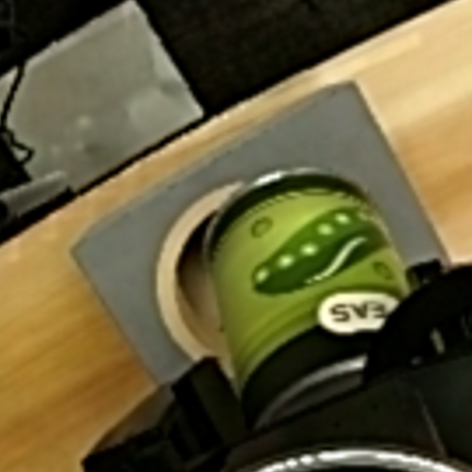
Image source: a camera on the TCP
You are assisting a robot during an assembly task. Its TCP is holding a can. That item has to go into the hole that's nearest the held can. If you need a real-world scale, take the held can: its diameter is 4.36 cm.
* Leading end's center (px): [292, 237]
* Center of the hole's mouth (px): [259, 283]
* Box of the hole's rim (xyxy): [173, 197, 344, 365]
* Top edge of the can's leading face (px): [303, 164]
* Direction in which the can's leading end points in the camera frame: [-0.28, -0.75, 0.60]
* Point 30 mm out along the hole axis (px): [269, 307]
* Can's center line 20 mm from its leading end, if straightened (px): [302, 250]
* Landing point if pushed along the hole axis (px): [285, 229]
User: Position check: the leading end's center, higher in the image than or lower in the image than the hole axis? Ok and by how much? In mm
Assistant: 14.0 mm higher
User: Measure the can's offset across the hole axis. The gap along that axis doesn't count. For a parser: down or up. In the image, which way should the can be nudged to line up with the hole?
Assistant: down
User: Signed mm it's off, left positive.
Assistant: -7.1 mm
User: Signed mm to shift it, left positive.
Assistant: 7.1 mm
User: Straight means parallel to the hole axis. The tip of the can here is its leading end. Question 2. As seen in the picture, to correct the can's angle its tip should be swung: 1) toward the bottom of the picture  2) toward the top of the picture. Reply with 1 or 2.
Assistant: 1
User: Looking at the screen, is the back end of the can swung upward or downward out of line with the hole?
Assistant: downward
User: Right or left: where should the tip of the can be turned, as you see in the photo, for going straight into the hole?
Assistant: right
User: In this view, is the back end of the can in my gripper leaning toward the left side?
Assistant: No
